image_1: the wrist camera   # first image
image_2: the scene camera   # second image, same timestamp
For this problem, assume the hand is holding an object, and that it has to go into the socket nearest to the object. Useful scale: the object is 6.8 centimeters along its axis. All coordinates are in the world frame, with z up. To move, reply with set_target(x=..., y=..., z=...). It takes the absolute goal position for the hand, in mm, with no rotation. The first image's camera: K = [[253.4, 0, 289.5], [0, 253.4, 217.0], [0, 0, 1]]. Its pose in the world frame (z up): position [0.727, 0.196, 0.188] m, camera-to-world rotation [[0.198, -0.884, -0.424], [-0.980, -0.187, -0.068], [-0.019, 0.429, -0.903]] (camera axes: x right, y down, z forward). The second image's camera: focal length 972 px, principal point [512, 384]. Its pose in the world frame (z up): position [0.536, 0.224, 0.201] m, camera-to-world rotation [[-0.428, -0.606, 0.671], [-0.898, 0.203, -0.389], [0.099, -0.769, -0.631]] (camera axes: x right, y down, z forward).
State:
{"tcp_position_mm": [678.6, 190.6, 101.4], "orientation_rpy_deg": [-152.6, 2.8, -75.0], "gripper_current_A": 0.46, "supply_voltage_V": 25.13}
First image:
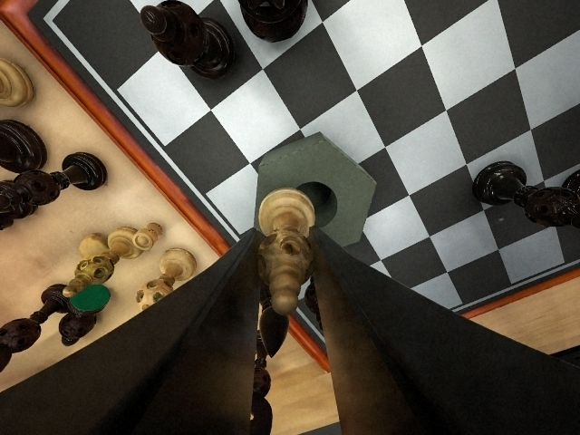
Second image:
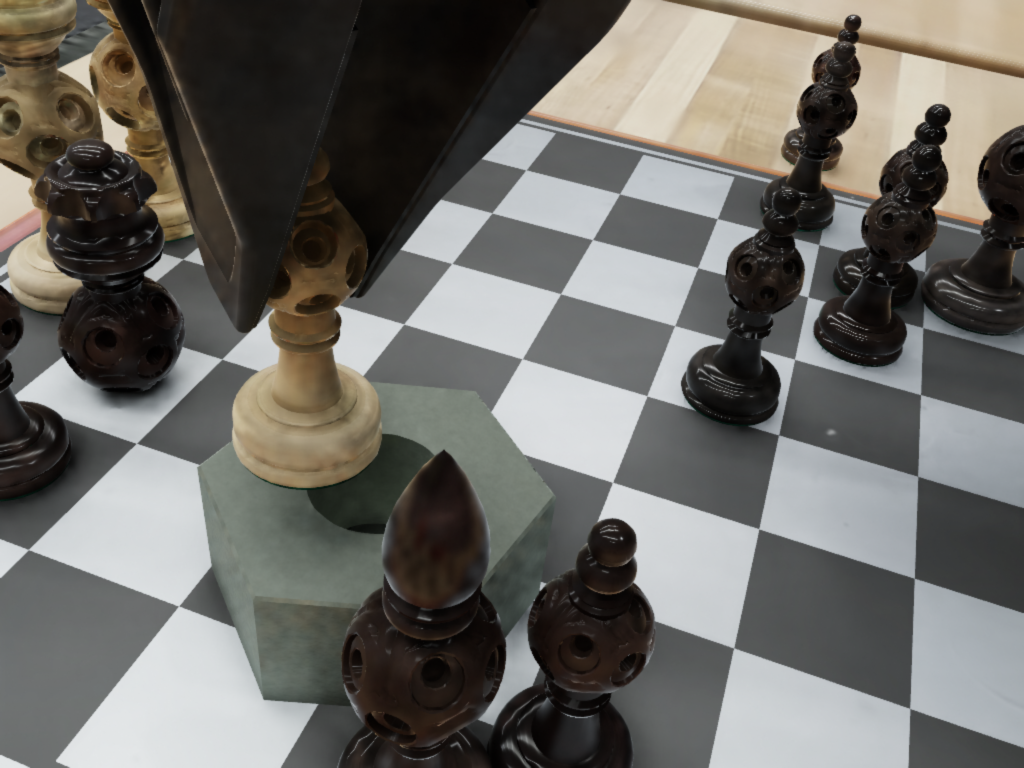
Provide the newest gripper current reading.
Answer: 0.46 A
